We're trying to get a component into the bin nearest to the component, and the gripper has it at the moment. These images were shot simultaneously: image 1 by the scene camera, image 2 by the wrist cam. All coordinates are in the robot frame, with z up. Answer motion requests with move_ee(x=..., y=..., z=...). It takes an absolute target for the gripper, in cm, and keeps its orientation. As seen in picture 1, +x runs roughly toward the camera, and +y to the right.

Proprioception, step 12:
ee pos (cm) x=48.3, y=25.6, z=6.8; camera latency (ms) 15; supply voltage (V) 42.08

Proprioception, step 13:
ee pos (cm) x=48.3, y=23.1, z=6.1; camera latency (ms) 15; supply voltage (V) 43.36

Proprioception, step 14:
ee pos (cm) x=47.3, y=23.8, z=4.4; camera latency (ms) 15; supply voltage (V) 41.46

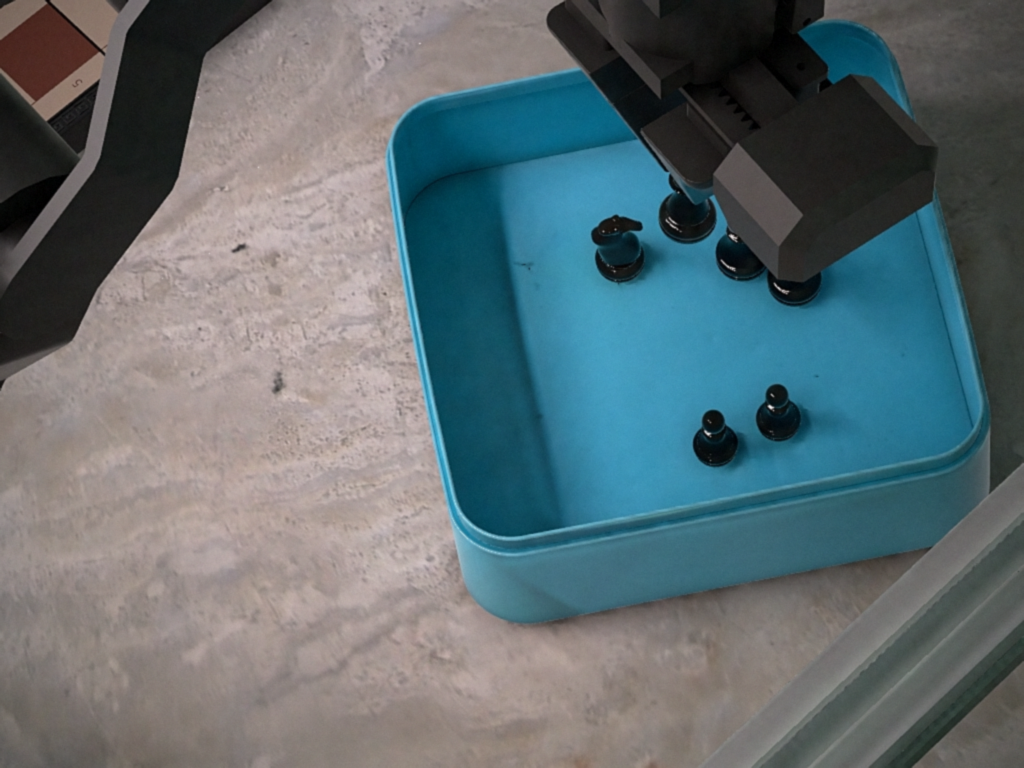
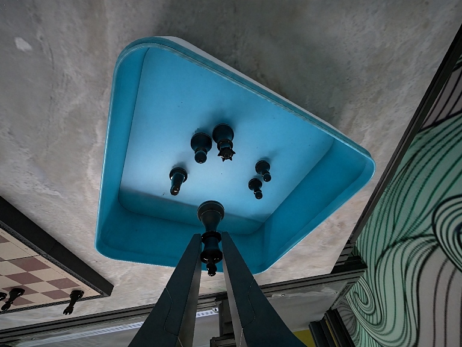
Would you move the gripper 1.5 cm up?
move_ee(x=47.3, y=23.8, z=5.9)
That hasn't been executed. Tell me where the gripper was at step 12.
x=48.3, y=25.6, z=6.8
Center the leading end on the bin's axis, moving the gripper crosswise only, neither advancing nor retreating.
move_ee(x=48.9, y=23.1, z=4.4)
